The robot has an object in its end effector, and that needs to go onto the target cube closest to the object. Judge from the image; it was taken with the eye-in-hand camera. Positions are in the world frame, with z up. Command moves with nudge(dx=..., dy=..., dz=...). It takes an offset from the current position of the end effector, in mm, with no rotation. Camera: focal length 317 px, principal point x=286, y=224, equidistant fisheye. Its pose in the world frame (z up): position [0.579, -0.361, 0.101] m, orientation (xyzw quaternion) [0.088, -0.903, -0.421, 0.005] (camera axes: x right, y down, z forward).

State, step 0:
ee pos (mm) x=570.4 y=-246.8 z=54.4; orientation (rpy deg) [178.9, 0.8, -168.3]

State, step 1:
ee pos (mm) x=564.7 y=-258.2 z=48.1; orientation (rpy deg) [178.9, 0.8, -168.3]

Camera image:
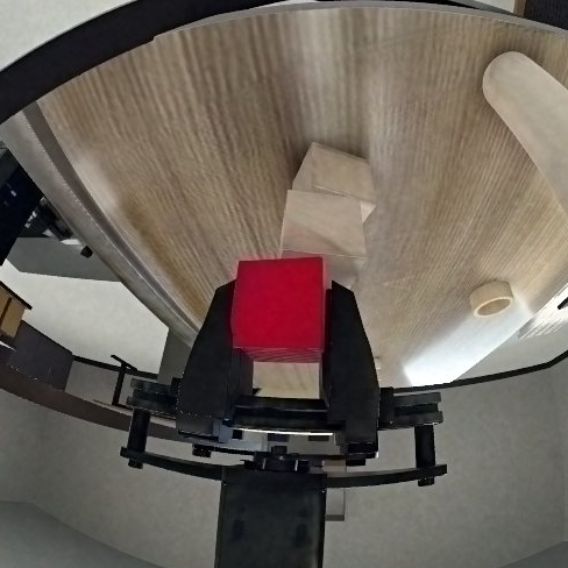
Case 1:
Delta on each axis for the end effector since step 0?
x=-5.7 y=-11.4 z=-6.3

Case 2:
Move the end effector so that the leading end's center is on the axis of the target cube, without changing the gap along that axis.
nudge(dx=-11.5, dy=1.8, dz=0.0)

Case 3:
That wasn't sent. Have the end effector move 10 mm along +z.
nudge(dx=0.0, dy=0.0, dz=10.0)
